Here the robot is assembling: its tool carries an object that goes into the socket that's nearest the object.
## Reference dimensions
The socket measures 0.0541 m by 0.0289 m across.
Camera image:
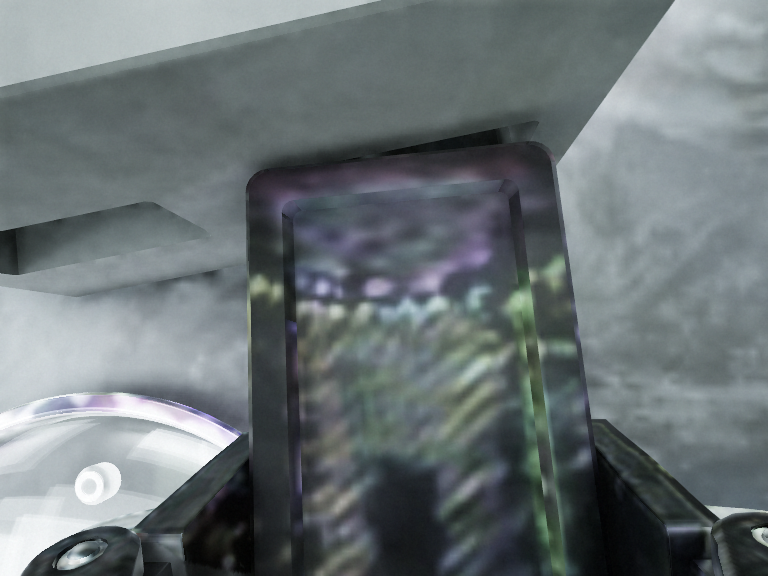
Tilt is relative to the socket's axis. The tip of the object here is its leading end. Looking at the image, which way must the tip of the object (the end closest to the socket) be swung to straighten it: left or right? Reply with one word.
left
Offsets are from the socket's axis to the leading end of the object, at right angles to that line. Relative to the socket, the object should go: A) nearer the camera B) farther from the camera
B
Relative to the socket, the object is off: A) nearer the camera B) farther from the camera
A
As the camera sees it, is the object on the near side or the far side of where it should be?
the near side
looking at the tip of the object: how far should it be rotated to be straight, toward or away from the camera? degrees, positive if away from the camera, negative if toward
-3°
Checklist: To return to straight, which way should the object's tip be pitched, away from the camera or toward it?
The tip should be pitched 3° toward the camera.
